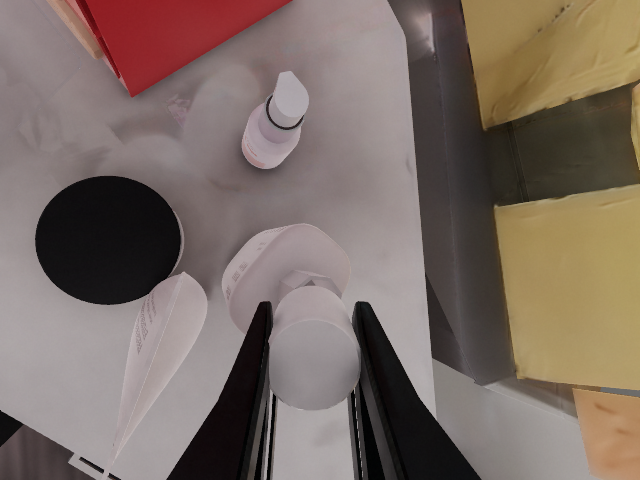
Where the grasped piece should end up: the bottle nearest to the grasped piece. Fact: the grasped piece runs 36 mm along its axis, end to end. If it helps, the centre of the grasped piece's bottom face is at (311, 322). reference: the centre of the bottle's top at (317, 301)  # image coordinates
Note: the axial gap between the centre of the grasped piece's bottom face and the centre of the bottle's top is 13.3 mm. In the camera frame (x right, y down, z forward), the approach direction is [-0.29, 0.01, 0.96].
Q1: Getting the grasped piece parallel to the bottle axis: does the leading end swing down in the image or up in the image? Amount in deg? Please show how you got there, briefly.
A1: Leading end at (311, 322)
30 mm back along its center line: (312, 356)
If it were straight, that would be at (341, 346)
The difference has a component of 8.3 px down in the image
At about 3.76 px/mm, that's 8.3 / 3.76 = 2.2 mm
Its back end leans asin(2.2 / 30) = 4° that way, so its leading end points up in the image
So: down, 4 degrees
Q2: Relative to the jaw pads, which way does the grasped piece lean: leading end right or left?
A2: right
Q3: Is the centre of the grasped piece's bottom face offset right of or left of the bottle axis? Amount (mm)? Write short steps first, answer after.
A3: Leading end at (311, 322), bottle at (317, 301)
Gap along the axis ≈ 13.3 mm
Pushed straight on, it lands at (301, 315)
Its miss has a component of 15.6 px left
Scale that way ≈ 2.5 px/mm
Offset = 15.6 / 2.5 = 6.2 mm
So: left, 6.2 mm
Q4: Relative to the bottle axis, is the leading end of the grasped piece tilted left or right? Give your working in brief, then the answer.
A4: Leading end at (311, 322)
30 mm back along its center line: (312, 356)
If it were straight, that would be at (341, 346)
The difference has a component of 27.9 px left
At about 3.58 px/mm, that's 27.9 / 3.58 = 7.8 mm
Its back end leans asin(7.8 / 30) = 15° that way, so its leading end points right
So: right
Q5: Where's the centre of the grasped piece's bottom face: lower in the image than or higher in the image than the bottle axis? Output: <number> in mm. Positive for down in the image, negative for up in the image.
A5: 4.9
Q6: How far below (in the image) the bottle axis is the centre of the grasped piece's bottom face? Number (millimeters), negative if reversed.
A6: 4.9
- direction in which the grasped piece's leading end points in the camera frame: [-0.03, -0.07, 1.00]
